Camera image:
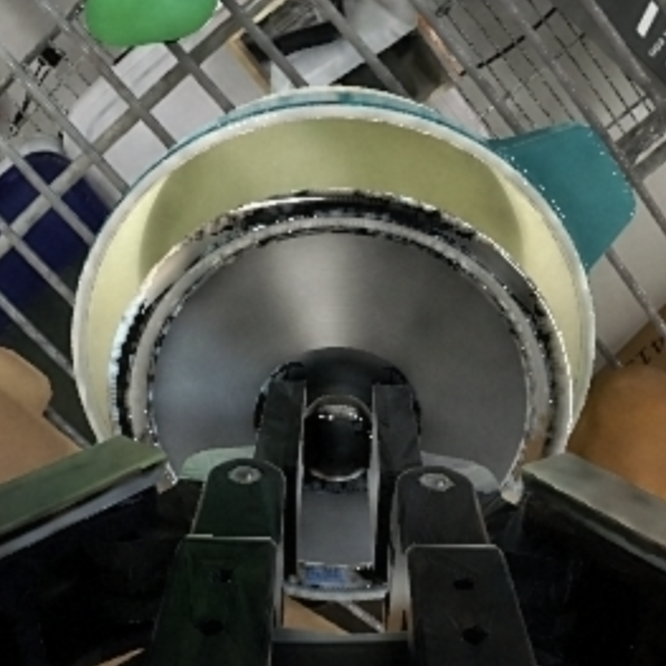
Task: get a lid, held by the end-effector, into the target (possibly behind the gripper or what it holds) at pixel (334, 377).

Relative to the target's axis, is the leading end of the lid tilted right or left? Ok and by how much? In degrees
right, 3°
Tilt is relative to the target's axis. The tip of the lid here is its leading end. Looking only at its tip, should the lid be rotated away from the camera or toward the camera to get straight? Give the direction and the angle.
Toward the camera, 5°
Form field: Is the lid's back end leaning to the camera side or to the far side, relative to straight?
The back end leans 5° to the camera side.
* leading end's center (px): (338, 415)
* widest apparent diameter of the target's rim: 506 px
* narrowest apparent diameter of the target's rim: 444 px
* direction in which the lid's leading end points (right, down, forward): [0.00, -0.24, 0.97]
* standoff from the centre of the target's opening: 16.2 mm
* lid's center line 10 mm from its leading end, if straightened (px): (339, 442)
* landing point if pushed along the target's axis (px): (337, 377)
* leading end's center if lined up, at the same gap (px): (335, 415)
